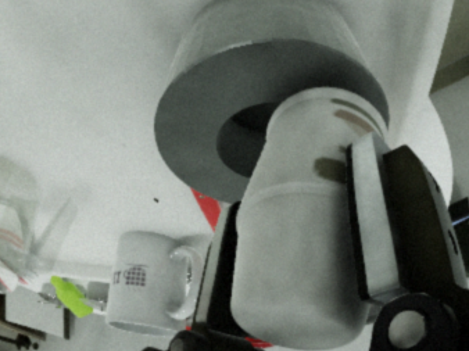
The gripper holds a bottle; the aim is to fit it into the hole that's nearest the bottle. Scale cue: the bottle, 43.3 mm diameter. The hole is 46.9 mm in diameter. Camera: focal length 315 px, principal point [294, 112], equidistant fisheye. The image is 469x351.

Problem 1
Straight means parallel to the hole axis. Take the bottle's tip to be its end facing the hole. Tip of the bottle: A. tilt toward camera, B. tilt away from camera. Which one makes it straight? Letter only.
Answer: A
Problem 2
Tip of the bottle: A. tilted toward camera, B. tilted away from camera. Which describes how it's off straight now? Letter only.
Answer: B
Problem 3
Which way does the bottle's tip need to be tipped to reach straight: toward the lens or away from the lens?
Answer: Toward the lens, by 15°.
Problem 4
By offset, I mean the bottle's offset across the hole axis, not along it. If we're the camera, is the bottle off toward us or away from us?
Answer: toward us
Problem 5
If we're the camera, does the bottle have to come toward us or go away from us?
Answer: away from us
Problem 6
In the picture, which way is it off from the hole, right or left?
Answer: right
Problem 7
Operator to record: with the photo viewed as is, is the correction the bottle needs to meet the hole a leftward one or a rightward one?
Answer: Leftward
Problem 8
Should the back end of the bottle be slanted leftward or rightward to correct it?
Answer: It should be slanted rightward.
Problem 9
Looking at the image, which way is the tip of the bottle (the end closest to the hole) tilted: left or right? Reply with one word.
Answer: right
